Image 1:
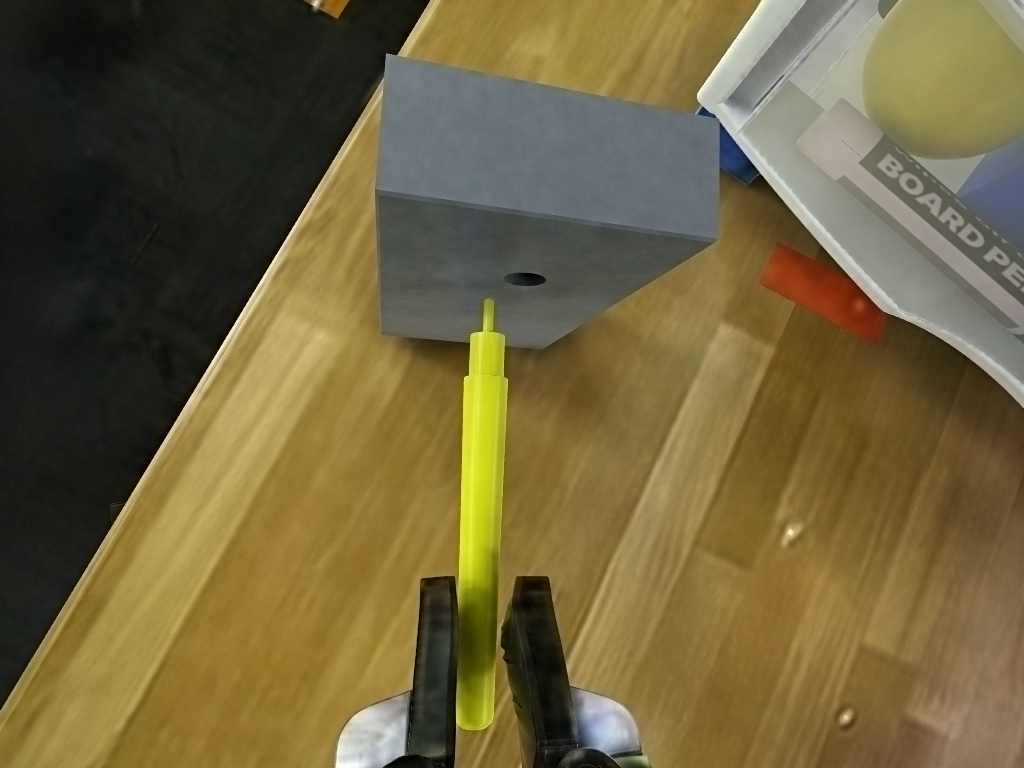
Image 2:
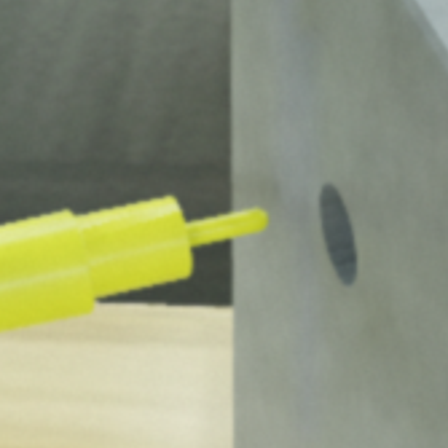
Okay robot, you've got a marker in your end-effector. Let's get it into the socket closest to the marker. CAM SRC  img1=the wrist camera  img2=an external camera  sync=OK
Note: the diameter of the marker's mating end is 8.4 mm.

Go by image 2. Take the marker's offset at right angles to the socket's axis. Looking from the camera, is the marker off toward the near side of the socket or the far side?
Far side

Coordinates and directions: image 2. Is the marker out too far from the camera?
Yes

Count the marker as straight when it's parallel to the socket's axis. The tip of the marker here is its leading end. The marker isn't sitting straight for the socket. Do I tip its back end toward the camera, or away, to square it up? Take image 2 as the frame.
Away

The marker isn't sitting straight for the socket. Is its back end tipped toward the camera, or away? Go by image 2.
Toward
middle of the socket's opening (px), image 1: [524, 279]
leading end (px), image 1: [489, 298]
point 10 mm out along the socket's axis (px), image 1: [522, 319]
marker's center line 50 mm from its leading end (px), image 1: [481, 502]
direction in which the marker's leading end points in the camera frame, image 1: [0.03, -0.99, 0.15]
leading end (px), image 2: [267, 217]
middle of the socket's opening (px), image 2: [338, 234]
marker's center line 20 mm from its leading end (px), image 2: [82, 258]
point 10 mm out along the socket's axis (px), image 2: [242, 257]
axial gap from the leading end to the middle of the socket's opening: 0.47 cm
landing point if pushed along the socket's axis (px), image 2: [310, 207]
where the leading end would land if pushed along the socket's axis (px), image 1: [490, 280]
